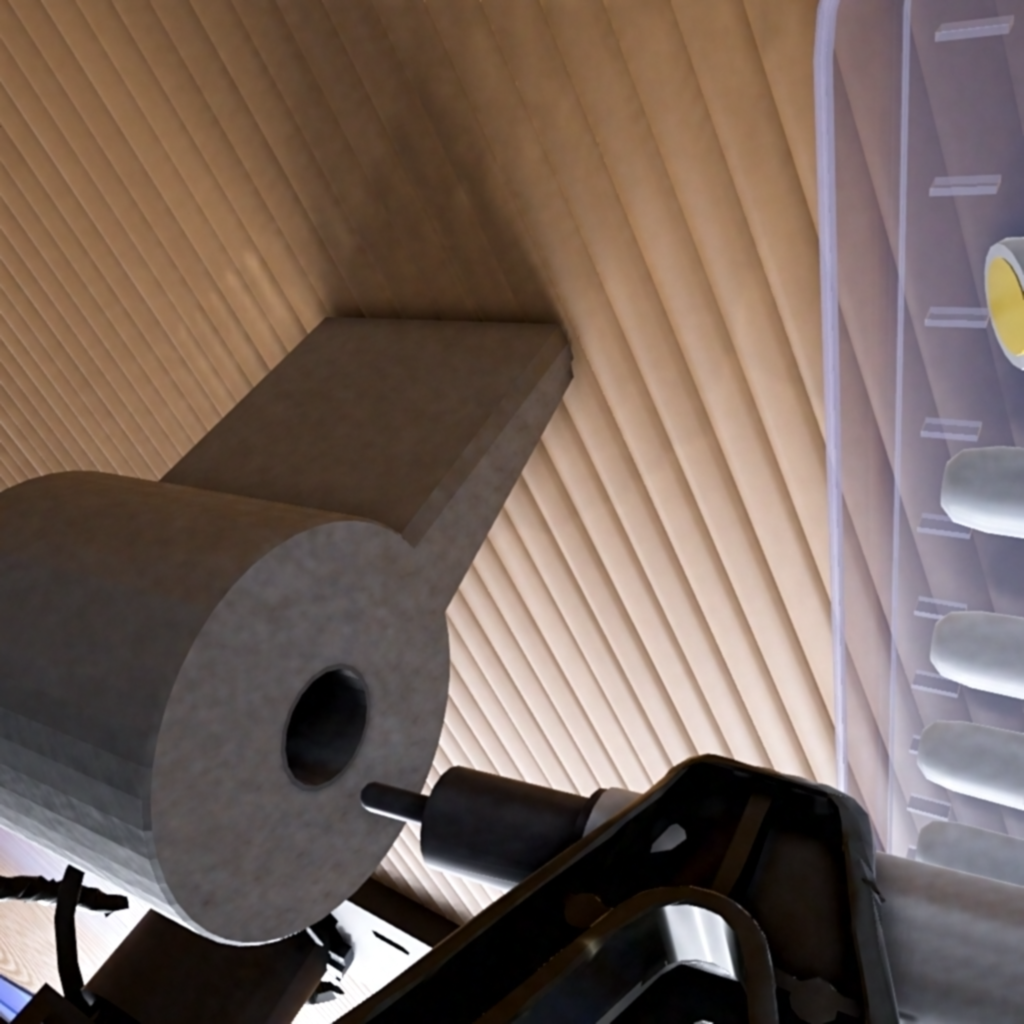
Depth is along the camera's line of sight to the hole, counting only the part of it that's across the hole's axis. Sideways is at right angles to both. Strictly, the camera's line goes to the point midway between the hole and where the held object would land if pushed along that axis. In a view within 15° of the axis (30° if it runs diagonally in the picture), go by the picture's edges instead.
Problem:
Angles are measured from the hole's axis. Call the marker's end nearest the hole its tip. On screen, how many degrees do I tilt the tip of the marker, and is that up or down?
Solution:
3.9°, up

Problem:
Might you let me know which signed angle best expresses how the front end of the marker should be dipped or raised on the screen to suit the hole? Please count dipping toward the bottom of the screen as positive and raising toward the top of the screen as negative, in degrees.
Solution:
-3.9°

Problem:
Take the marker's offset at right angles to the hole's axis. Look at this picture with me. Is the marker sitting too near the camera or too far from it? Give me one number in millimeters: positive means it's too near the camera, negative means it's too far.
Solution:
+4.1 mm

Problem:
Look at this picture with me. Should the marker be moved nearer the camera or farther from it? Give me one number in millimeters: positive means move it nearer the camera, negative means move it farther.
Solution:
-4.1 mm

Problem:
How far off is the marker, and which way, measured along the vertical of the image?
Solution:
4.9 mm toward the bottom

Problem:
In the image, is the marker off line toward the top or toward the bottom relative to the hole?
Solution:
Toward the bottom

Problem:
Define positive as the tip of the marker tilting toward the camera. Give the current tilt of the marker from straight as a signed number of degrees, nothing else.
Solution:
2.7

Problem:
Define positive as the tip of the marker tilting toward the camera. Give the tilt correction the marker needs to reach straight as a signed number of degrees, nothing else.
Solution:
-2.7
